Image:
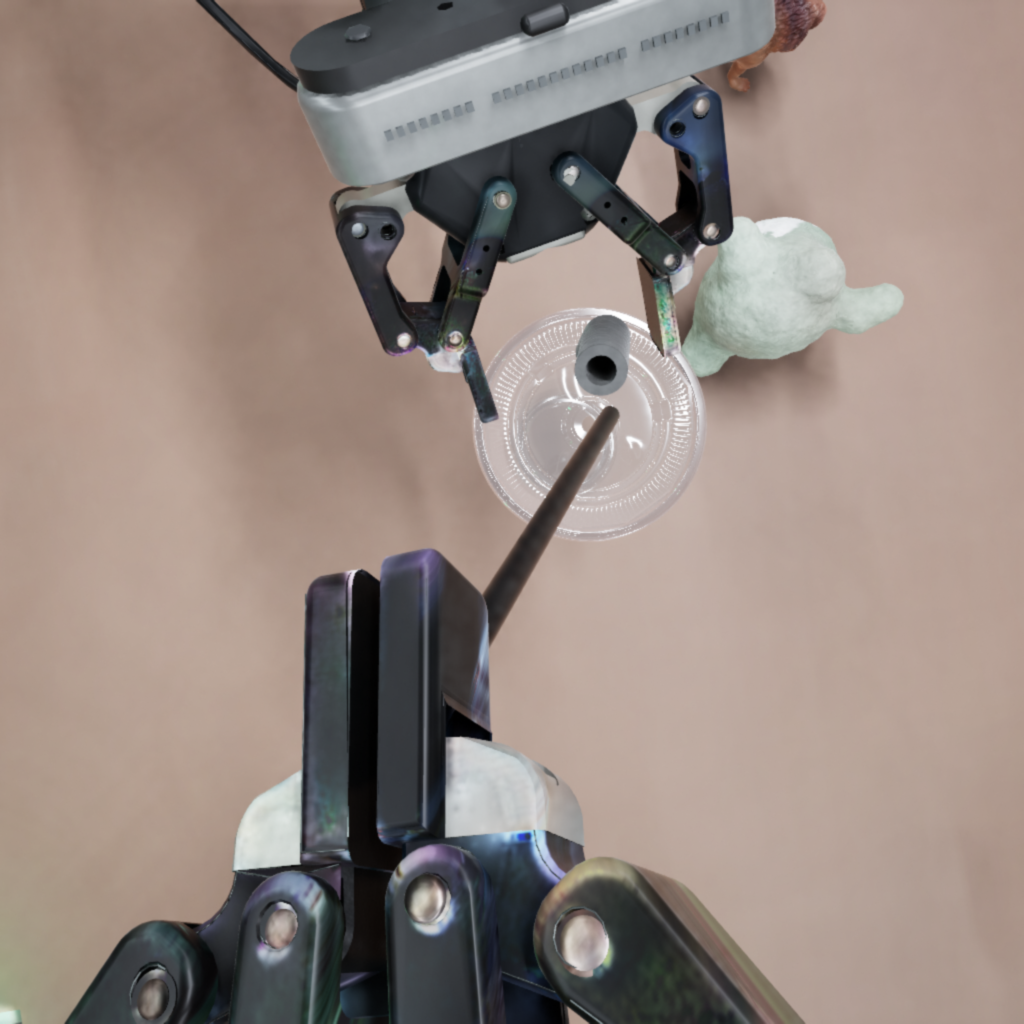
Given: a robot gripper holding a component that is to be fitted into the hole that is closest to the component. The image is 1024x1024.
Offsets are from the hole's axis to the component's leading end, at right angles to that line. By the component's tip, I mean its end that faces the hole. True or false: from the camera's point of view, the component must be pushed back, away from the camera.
True
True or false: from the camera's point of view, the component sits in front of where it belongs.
True
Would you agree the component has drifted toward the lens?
Yes
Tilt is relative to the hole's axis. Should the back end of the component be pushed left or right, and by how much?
Right, 7°
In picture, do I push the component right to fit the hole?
No
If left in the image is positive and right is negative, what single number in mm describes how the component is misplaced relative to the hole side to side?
-5 mm
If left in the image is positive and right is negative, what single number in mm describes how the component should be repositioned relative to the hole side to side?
+5 mm
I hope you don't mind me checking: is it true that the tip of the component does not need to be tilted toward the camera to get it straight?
No
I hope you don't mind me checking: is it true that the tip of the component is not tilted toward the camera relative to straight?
Yes
